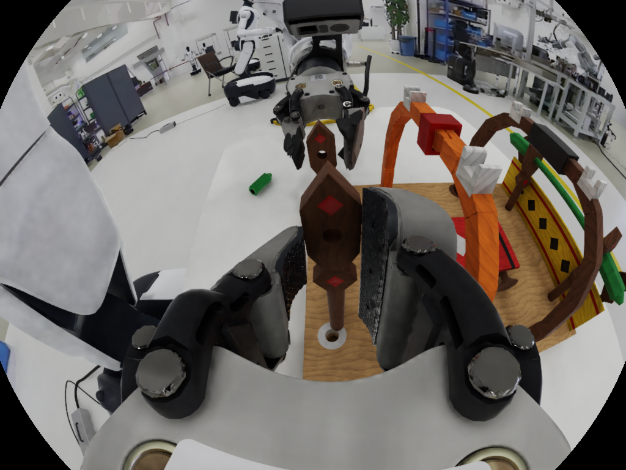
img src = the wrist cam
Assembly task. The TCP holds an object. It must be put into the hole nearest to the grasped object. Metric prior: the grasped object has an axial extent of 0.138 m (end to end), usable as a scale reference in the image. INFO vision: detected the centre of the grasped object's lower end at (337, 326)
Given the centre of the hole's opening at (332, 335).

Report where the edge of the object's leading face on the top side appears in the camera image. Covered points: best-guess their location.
(336, 320)

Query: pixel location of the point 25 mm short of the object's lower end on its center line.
(336, 313)

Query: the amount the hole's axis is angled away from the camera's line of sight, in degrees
14

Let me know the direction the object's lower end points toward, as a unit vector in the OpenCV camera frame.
[0.10, 0.71, 0.70]

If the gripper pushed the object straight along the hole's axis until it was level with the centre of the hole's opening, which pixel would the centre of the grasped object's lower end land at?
(337, 328)

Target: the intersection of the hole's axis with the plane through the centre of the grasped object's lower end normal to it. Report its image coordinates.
(331, 333)

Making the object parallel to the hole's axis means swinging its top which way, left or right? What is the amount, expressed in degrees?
1 degree left

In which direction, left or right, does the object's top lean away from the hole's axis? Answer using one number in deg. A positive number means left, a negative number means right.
-1

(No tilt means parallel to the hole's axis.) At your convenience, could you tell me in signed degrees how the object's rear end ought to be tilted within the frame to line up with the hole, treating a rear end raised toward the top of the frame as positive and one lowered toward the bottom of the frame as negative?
-6°

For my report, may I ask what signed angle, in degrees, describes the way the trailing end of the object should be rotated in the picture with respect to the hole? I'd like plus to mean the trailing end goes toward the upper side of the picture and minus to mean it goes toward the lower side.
-6°

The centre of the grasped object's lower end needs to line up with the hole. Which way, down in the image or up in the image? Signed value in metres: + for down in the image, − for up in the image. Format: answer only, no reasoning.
+0.0058
